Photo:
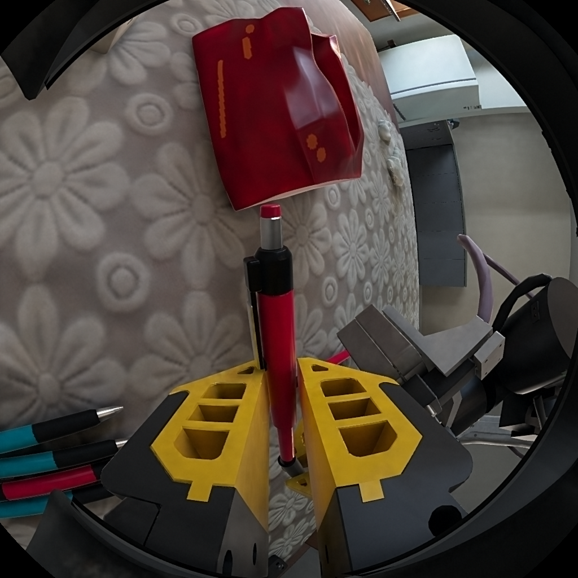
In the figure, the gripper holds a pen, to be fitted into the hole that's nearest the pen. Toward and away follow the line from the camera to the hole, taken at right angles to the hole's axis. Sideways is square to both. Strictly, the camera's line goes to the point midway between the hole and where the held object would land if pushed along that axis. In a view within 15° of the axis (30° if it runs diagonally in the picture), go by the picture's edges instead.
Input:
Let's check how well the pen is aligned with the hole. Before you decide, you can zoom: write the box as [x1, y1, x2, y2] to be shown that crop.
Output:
[230, 420, 330, 520]
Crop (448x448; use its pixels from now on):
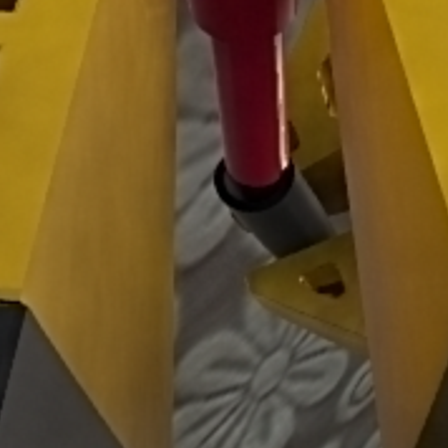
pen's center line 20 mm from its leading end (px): (250, 78)

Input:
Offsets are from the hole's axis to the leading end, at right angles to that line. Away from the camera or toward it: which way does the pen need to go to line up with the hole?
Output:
away

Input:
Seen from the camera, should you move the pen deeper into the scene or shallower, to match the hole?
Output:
Deeper
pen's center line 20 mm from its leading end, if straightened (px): (211, 95)

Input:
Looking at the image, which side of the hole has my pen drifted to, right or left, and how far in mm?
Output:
Right, 2 mm

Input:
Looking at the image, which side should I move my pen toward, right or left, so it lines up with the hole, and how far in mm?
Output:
Left, 2 mm
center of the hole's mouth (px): (253, 176)

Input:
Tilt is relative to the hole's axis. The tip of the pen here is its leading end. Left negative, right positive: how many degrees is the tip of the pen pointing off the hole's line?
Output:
-13°
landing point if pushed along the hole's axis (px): (277, 187)
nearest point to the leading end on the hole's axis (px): (232, 147)
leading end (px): (257, 159)
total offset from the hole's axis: 4 mm
